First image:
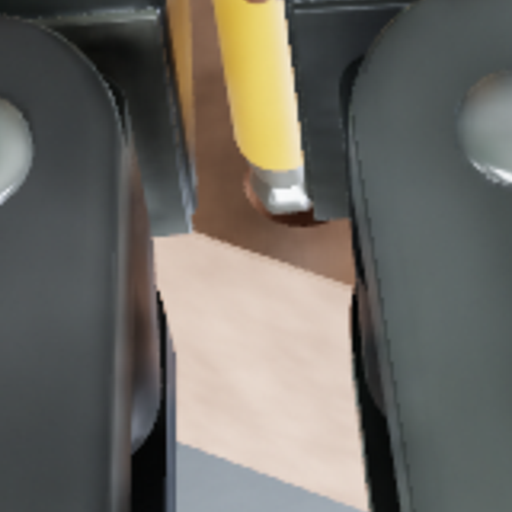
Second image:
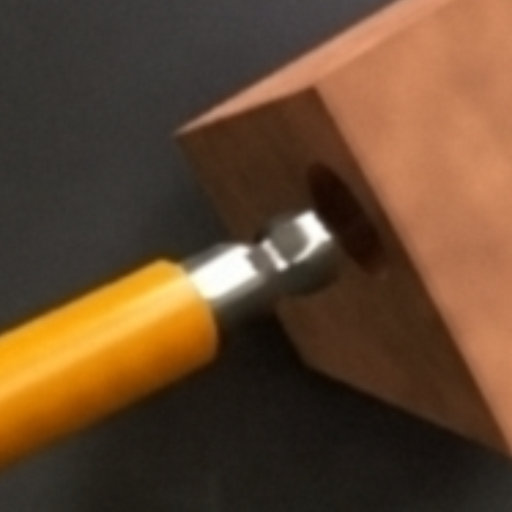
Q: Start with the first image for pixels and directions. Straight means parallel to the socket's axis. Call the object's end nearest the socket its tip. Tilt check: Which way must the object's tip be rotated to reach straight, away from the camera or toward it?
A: The tip must be rotated 15° toward the camera.
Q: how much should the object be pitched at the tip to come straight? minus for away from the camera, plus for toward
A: +15°
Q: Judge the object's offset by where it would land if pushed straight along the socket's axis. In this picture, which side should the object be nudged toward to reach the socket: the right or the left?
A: It should be nudged toward the right.
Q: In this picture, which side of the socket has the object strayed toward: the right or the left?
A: It has strayed toward the left.
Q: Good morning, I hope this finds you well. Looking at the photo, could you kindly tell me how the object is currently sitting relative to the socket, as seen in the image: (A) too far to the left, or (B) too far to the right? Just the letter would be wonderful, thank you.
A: A
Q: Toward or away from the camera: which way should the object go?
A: Away from the camera
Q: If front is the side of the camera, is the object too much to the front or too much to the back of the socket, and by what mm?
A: Too much to the front, 3 mm.
